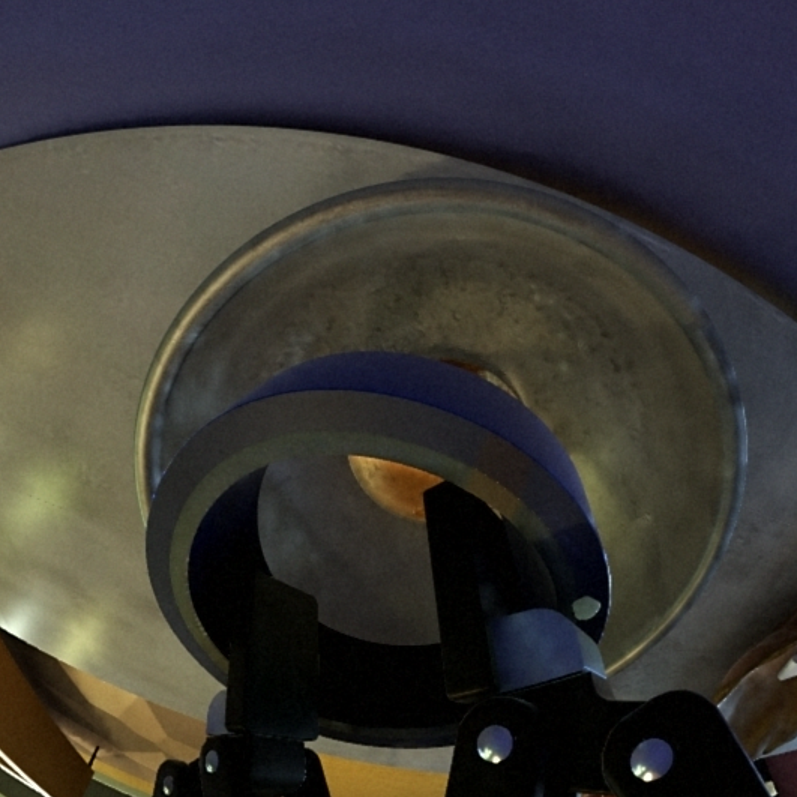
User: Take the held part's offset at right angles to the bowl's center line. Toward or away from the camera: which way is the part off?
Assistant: Toward the camera

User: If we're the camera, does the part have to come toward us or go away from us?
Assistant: away from us

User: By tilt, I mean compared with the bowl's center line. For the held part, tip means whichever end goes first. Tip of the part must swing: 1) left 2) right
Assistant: 1

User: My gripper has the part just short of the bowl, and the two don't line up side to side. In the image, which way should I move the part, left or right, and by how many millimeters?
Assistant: Right, 15.8 mm

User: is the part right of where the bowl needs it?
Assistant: no

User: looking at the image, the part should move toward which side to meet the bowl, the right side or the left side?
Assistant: the right side

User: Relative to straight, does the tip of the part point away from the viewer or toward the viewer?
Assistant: away

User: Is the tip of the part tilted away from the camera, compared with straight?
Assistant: Yes
